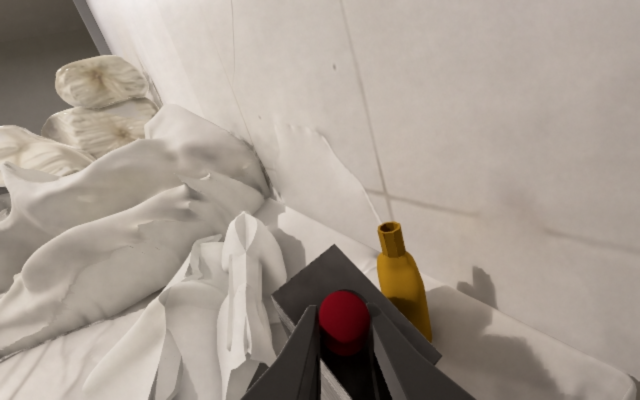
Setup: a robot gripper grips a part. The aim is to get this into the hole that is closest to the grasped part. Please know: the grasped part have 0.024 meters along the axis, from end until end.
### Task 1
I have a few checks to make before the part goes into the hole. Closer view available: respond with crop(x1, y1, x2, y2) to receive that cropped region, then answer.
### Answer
crop(260, 220, 430, 390)
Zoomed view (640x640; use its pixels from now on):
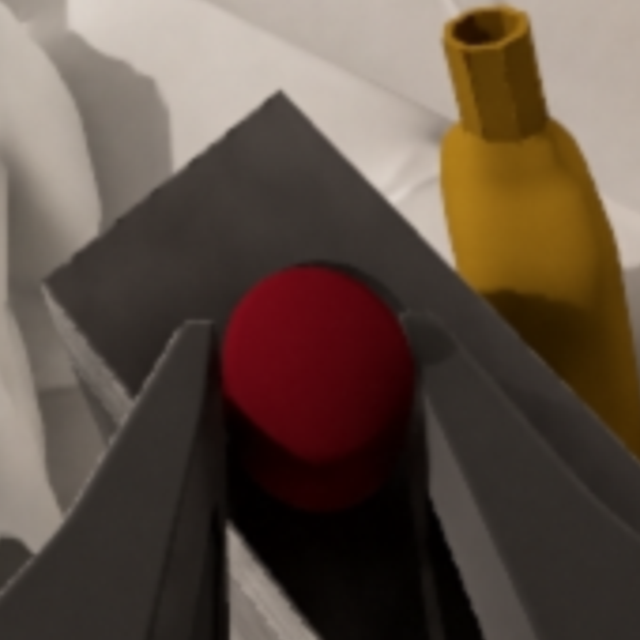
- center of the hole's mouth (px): [328, 358]
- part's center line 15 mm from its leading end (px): [329, 381]
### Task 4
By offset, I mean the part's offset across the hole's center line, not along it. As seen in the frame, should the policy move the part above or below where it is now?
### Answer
Above
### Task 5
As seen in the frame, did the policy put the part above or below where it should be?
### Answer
Below
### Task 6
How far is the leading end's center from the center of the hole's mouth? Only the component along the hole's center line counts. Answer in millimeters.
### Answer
Hard to tell from nearly end-on: probably 0 to 5 mm. A side view would settle it.
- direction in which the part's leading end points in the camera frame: [-0.03, 0.52, 0.85]
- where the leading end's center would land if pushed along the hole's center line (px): [309, 415]
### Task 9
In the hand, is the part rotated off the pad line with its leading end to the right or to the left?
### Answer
left
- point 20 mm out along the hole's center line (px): [354, 306]
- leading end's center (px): [312, 408]
